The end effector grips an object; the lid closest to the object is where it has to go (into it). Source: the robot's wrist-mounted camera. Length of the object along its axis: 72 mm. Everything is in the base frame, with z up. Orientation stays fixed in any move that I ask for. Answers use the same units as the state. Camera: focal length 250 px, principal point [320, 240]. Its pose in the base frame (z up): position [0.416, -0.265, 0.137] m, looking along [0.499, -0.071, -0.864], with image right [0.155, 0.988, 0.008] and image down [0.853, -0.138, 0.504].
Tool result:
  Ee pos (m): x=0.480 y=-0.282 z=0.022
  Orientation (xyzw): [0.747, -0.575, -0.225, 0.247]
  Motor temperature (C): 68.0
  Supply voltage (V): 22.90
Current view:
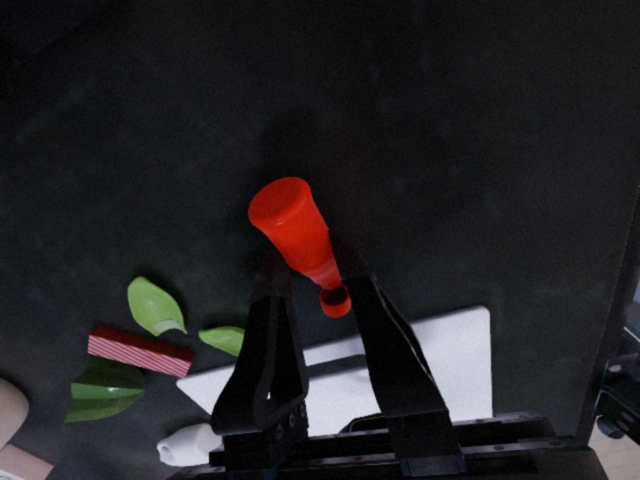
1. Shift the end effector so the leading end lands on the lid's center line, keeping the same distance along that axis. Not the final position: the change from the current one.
x=0.000 y=0.001 z=0.001
